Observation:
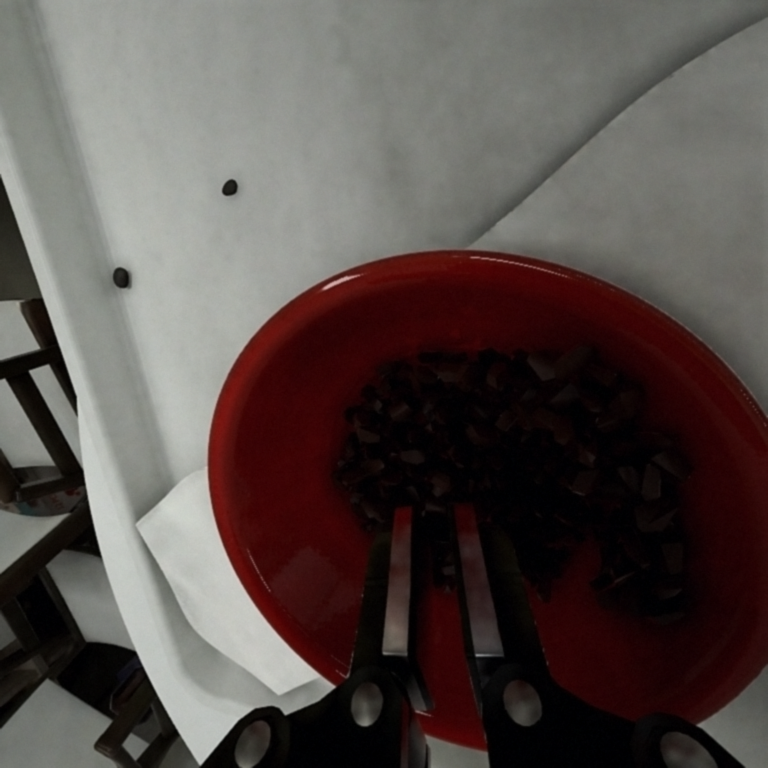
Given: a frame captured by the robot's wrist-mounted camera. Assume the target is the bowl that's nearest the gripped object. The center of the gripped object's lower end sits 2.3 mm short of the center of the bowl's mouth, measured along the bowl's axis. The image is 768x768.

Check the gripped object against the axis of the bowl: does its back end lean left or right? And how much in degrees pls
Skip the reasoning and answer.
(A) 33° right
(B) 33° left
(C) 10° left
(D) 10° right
D

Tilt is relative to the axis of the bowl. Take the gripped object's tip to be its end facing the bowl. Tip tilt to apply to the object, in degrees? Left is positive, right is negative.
-10°

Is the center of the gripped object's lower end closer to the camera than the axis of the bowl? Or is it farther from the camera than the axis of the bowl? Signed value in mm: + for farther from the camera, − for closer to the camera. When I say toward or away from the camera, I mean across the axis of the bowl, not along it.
-10.2

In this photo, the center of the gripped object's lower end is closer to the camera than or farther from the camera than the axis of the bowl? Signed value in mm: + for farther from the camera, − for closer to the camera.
-10.2
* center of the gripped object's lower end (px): (438, 522)
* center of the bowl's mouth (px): (439, 547)
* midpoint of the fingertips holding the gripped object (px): (439, 529)
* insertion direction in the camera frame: [0.31, -0.26, 0.91]
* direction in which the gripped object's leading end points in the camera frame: [0.15, -0.30, 0.94]
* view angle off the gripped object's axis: 39°
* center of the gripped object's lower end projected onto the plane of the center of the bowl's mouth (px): (440, 517)
